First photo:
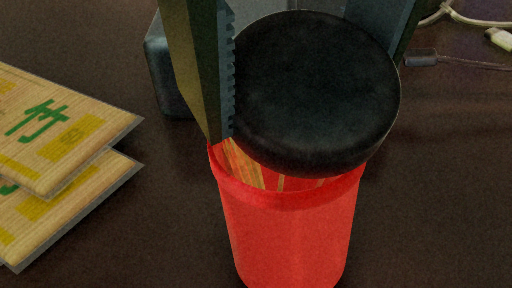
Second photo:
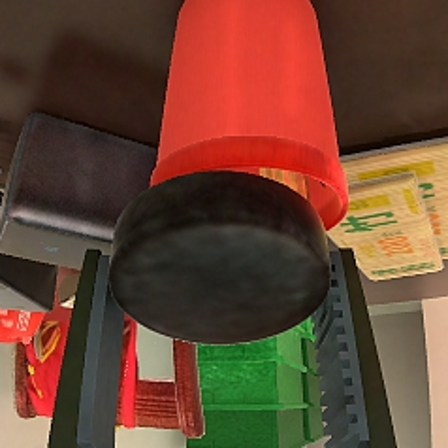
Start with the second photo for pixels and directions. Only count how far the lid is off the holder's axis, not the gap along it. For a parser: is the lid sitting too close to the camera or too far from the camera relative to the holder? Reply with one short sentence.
It is too far from the camera.
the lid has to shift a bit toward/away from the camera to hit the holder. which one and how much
toward, 0.6 mm
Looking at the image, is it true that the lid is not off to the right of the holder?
Yes
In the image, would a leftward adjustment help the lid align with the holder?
No
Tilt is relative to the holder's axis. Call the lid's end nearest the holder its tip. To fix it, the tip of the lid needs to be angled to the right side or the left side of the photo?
It needs to be angled to the right side.
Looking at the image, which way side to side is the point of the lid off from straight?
Left
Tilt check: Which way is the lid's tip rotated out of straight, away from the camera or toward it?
The tip is rotated 20° away from the camera.
